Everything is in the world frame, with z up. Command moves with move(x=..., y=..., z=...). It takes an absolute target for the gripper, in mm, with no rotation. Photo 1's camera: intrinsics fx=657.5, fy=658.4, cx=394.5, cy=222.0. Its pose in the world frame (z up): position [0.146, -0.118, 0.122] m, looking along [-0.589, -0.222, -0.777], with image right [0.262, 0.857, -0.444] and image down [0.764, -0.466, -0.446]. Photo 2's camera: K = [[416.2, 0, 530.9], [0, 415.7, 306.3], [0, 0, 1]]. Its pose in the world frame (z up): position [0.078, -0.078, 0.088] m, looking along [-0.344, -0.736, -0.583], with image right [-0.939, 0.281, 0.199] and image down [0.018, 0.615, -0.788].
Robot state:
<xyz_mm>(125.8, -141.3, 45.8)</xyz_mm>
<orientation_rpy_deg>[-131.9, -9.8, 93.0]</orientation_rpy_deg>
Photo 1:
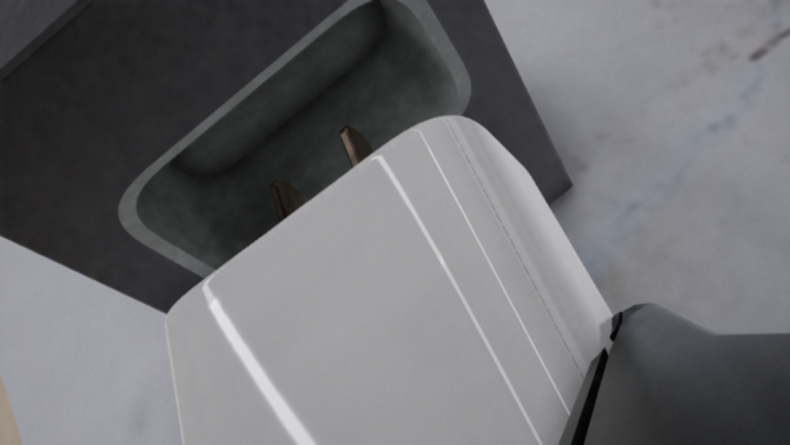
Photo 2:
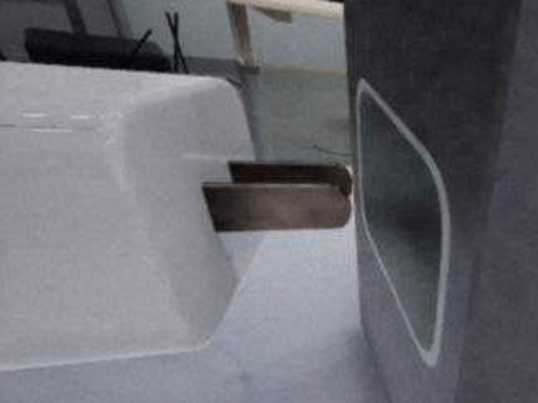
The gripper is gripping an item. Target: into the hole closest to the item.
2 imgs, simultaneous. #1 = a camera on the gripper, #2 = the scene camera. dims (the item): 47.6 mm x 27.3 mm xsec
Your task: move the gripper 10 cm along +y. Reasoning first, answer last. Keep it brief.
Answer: Now at (125.8, -141.3, 45.8)
Move by (0.0, 100.0, 0.0)
x: 125.8 + 0.0 = 125.8
y: -141.3 + 100.0 = -41.3
z: 45.8 + 0.0 = 45.8
So: move(x=125.8, y=-41.3, z=45.8)

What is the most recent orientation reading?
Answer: [-131.9, -9.8, 93.0]

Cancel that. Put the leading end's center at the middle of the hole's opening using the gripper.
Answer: move(x=120.1, y=-144.1, z=42.1)
